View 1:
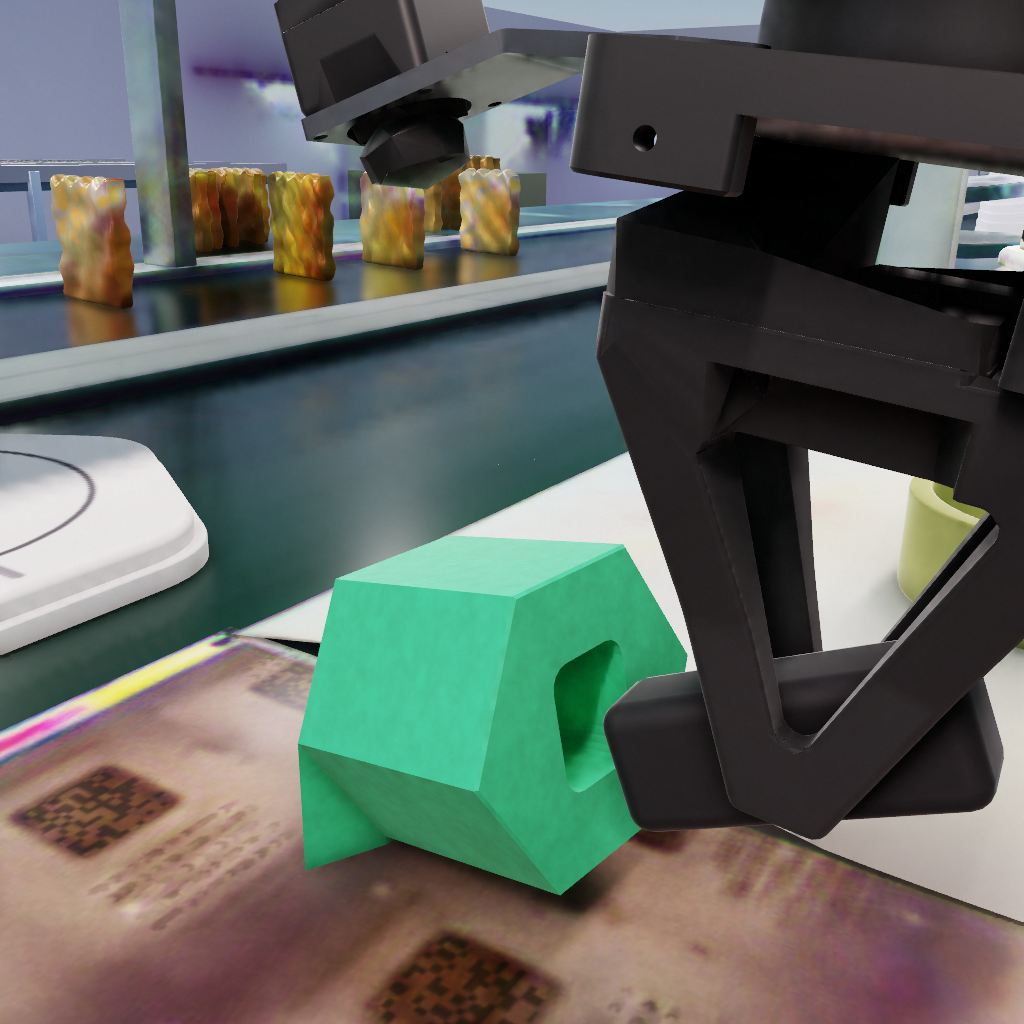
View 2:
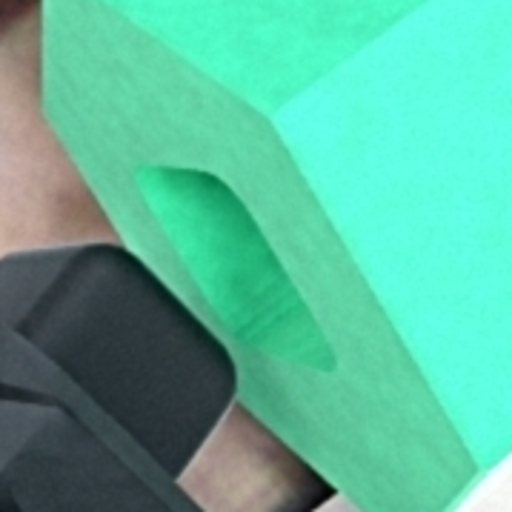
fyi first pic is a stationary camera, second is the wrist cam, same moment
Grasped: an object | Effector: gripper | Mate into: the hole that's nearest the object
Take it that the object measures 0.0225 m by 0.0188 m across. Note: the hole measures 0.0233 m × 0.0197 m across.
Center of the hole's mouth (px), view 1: [595, 714]
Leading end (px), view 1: [631, 754]
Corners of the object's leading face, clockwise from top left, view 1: [592, 717], [632, 680], [666, 788], [629, 834]
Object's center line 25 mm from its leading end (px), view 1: [770, 739]
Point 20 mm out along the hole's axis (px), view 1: [693, 733]
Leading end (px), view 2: [132, 300]
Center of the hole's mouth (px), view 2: [230, 264]
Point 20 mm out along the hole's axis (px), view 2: [38, 408]
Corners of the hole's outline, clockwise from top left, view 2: [122, 162], [225, 173], [352, 380], [234, 343]
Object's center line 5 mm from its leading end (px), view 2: [98, 345]
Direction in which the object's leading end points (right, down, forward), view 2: [0.58, -0.69, 0.44]
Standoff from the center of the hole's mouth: 7.3 mm
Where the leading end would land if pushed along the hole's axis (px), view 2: [198, 251]
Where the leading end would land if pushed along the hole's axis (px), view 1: [597, 747]
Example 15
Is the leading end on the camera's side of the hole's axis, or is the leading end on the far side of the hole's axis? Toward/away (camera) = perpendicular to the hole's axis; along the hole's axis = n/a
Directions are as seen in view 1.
Far side
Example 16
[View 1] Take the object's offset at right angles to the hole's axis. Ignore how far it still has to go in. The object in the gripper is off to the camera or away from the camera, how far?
Away from the camera, 2.2 mm.
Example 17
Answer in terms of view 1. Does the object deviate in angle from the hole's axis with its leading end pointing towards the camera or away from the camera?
Towards
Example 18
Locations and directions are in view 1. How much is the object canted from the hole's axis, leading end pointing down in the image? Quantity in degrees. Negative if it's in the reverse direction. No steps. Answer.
15.6
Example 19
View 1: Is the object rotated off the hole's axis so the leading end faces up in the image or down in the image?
Down
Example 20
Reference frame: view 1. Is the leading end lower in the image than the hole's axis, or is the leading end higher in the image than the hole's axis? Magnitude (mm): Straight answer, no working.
5.4 mm lower
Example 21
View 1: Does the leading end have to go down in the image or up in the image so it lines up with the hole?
Up
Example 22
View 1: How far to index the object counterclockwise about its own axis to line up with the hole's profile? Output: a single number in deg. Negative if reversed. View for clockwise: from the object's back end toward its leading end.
0.1
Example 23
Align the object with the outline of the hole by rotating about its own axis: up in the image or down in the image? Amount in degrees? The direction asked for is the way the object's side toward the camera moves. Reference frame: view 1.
0.1° down
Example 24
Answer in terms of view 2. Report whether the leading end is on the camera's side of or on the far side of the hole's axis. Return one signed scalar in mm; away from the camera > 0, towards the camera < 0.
5.3
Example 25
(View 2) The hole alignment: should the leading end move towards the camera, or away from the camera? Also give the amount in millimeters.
5.3 mm towards
